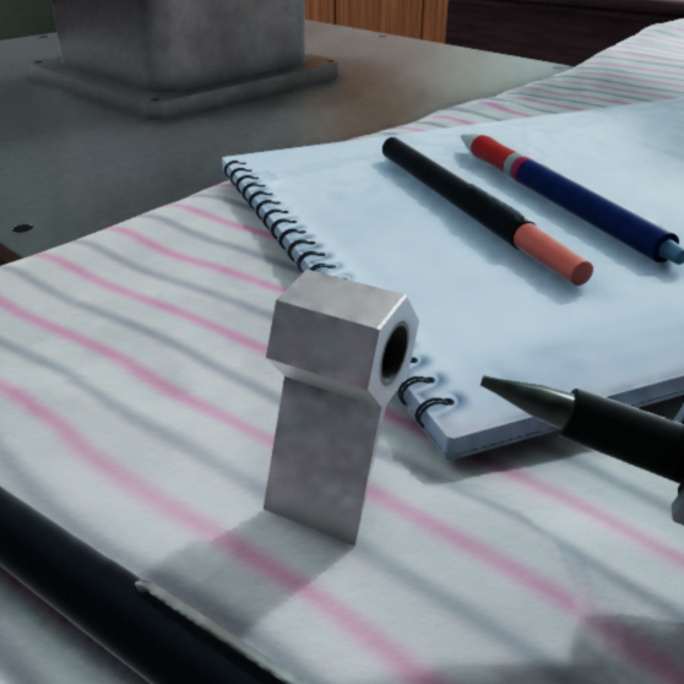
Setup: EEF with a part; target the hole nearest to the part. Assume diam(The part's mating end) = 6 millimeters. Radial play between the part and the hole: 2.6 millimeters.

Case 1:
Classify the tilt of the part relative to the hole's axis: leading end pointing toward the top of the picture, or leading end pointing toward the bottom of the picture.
up
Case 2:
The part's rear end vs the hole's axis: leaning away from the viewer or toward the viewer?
away
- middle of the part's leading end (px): [481, 380]
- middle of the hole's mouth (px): [394, 353]
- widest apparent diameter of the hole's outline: 58 px
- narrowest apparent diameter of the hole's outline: 20 px
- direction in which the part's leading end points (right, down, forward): [-0.93, -0.34, 0.12]
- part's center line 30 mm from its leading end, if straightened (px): [653, 431]
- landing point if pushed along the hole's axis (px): [394, 354]
